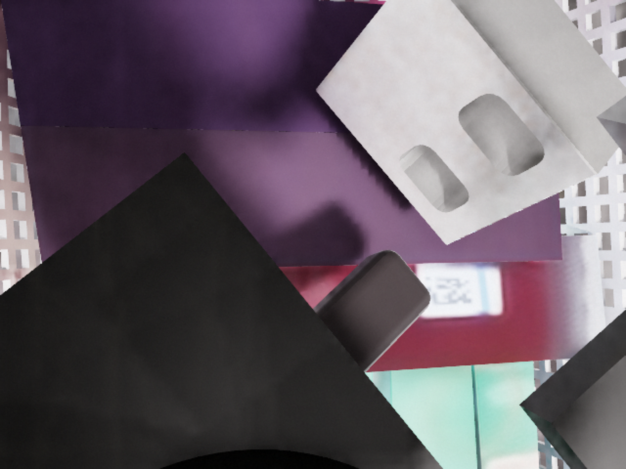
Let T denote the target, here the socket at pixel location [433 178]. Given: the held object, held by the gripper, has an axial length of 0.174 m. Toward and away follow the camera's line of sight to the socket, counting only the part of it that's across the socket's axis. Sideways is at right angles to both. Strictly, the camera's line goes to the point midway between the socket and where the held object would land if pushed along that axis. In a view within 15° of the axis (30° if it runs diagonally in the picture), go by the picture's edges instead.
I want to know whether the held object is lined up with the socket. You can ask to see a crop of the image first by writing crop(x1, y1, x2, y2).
crop(320, 110, 590, 380)
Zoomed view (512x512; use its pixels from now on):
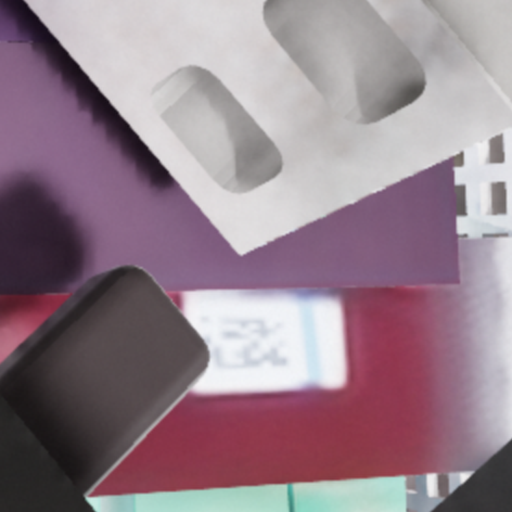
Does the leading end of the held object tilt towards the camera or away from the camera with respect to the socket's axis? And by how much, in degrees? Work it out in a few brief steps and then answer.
If it were straight, the held object would be seen about 57° from end-on
It's seen about 59° from end-on
Its rear end leans 59 - 57 = 2° away from the camera, so its leading end points towards the camera
Answer: 2° towards
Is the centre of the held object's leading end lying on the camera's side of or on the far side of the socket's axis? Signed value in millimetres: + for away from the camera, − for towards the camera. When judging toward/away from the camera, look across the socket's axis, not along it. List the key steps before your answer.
Leading end at (161, 310), socket at (215, 129)
Gap along the axis ≈ 23.0 mm
Pushed straight in, it lands at (234, 232)
Its miss has a component of 61.4 px away from the camera
Scale that way ≈ 3.71 px/mm
Offset = 61.4 / 3.71 = 16.5 mm
Answer: 16.5
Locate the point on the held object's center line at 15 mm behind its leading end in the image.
(105, 365)
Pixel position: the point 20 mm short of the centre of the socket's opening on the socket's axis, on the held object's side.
(146, 196)
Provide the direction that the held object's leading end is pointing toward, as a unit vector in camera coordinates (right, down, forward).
[0.68, -0.57, 0.46]
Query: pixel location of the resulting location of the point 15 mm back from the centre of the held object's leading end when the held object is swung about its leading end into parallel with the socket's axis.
(108, 366)
